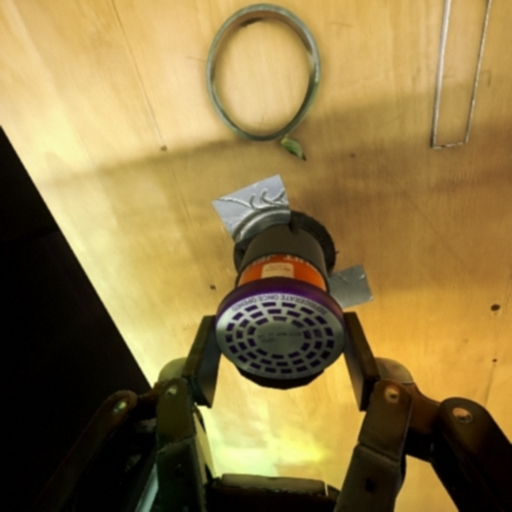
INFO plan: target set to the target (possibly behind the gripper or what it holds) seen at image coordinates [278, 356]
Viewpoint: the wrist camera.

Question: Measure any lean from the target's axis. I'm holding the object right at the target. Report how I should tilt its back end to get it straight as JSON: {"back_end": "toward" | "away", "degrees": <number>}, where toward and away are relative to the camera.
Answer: {"back_end": "toward", "degrees": 7}
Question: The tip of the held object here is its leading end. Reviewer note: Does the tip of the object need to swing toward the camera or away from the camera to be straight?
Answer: The tip needs to swing 7° away from the camera.
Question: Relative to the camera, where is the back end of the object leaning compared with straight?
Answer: Away from the camera
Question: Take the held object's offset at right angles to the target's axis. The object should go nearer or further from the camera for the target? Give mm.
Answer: Further, 31.3 mm.
